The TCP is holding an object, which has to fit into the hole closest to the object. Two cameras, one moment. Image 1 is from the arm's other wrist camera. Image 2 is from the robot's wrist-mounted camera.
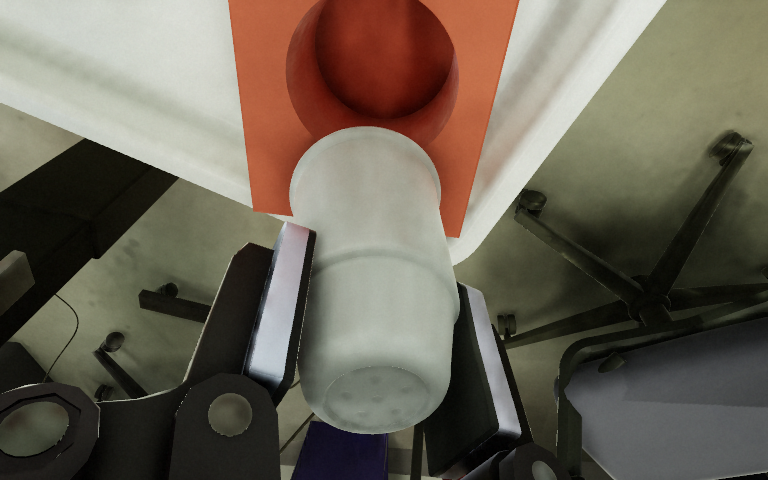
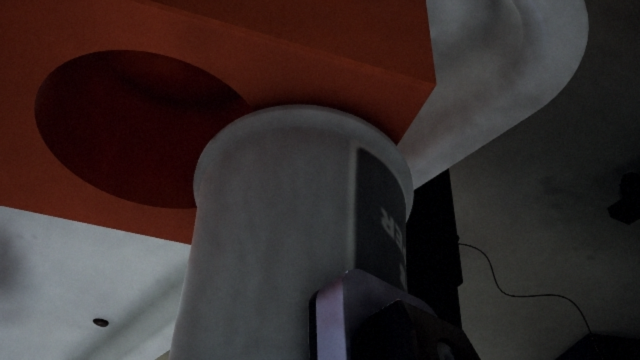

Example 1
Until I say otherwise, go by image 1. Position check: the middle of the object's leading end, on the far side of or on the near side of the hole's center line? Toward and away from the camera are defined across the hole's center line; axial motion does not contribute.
far side
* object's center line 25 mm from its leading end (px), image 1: (368,243)
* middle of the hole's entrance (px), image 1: (371,85)
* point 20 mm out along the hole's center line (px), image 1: (361,111)
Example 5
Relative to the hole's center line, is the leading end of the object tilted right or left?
left
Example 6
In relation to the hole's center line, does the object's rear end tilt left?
no
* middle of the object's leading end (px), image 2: (303,192)
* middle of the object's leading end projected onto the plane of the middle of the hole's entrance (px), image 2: (305,173)
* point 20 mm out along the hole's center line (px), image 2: (131,217)
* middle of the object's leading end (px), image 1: (365,197)
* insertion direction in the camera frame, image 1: [0.09, -0.60, 0.79]
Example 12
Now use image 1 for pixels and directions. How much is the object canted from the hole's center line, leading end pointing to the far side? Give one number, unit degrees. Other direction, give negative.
+4.3
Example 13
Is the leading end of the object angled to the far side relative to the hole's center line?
yes
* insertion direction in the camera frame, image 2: [0.04, -0.77, 0.63]
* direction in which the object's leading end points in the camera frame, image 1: [-0.06, -0.58, 0.81]
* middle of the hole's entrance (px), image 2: (153,141)
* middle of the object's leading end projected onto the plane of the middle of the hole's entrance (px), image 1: (367,188)
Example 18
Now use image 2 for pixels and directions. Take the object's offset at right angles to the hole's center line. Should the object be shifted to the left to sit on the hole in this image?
Yes
